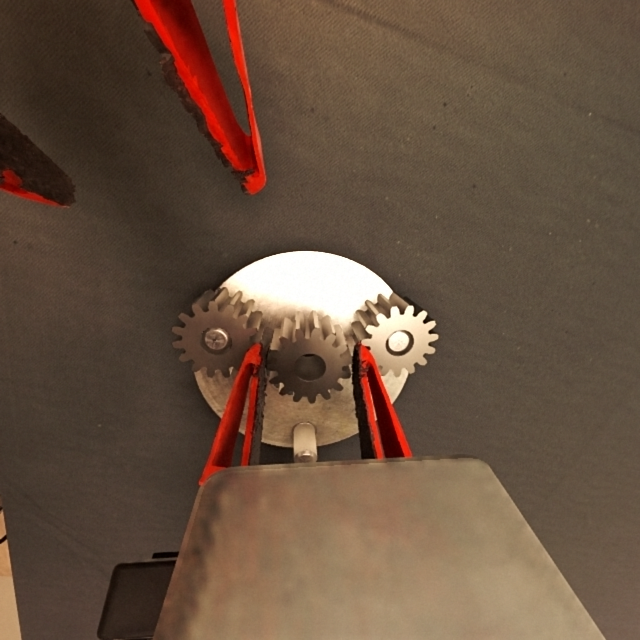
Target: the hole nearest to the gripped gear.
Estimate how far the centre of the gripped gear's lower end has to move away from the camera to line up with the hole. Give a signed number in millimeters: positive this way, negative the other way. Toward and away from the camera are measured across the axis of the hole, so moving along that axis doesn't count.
18.0
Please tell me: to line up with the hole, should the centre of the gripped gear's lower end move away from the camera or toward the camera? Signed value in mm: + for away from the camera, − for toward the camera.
18.0
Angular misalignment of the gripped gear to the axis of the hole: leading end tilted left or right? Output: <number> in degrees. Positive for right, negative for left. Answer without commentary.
1
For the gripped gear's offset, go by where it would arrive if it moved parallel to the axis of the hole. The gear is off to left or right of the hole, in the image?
Right
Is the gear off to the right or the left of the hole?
It's off to the right.
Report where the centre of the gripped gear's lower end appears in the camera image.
(308, 344)
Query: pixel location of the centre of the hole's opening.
(305, 363)
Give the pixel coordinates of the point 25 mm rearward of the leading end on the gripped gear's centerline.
(309, 367)
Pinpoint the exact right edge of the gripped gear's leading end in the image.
(345, 341)
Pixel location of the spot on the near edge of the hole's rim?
(302, 325)
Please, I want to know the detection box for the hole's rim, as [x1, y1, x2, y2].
[265, 326, 345, 396]
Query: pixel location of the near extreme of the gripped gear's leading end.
(304, 309)
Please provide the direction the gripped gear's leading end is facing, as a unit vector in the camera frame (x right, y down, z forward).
[-0.07, -0.36, 0.93]
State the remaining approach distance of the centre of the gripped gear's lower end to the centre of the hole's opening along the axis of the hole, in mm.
11.0 mm
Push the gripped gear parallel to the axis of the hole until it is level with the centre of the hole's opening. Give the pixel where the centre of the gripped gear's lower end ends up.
(307, 336)
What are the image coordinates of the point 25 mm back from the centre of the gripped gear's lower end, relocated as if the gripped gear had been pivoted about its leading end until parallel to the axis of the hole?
(310, 367)
